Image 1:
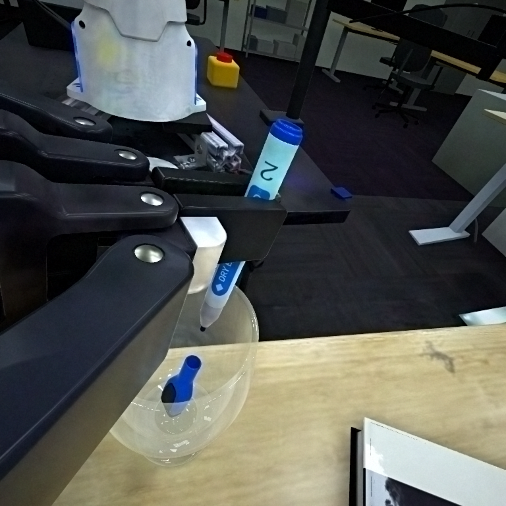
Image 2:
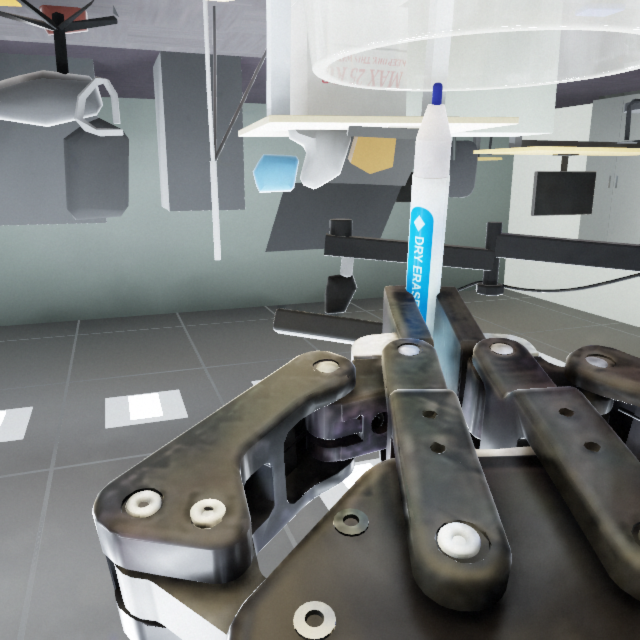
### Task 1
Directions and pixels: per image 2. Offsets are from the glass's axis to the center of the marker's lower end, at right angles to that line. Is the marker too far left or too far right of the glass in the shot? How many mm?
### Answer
Left, 10.4 mm

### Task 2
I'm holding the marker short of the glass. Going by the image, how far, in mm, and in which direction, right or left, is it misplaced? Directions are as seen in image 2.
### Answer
10.4 mm, left

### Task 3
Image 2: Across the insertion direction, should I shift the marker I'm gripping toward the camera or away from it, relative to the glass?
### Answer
I should shift it toward the camera.

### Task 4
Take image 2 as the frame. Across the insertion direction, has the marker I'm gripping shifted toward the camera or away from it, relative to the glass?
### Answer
It has shifted away from the camera.

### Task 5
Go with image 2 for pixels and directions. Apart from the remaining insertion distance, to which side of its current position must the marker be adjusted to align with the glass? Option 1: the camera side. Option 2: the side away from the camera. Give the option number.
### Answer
1

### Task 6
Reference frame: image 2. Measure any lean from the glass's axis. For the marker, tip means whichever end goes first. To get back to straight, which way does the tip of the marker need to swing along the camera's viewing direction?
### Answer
Away from the camera

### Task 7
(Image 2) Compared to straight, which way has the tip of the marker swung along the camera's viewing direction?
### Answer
Toward the camera

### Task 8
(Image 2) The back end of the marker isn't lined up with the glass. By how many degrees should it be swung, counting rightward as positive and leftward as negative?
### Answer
+3°

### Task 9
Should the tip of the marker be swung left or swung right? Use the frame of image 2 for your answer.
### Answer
It should be swung left.
